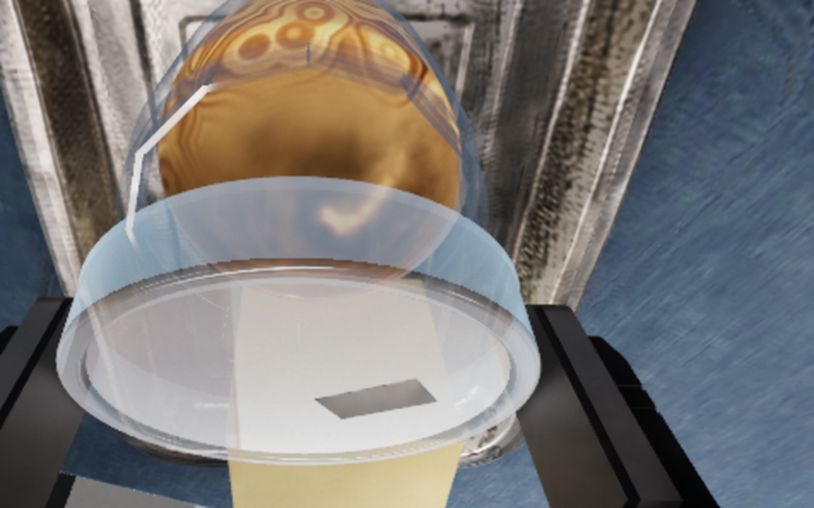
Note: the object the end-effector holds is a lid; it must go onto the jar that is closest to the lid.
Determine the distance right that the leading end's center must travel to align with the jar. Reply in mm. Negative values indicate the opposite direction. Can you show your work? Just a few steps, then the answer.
Leading end at (297, 325), jar at (301, 236)
Gap along the axis ≈ 17.2 mm
Pushed straight on, it lands at (299, 268)
Its miss has a component of 1.2 px left
Scale that way ≈ 4.52 px/mm
Offset = 1.2 / 4.52 = 0.3 mm
So: +0.3
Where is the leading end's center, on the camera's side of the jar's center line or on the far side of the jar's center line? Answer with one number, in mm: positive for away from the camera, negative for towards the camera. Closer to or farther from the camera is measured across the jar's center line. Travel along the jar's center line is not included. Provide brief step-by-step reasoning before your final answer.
Leading end at (297, 325), jar at (301, 236)
Gap along the axis ≈ 17.2 mm
Pushed straight on, it lands at (299, 268)
Its miss has a component of 32.4 px away from the camera
Scale that way ≈ 3.55 px/mm
Offset = 32.4 / 3.55 = 9.1 mm
So: +9.1
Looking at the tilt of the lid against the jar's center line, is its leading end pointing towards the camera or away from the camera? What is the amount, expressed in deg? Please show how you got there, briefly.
If it were straight, the lid would be seen about 46° from end-on
It's seen about 61° from end-on
Its back end leans 61 - 46 = 15° away from the camera, so its leading end points towards the camera
So: 15° towards
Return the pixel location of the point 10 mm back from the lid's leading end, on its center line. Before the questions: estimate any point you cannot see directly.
(297, 373)
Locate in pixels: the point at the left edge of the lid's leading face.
(87, 321)
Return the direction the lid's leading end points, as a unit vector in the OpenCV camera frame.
[0.01, -0.75, 0.66]
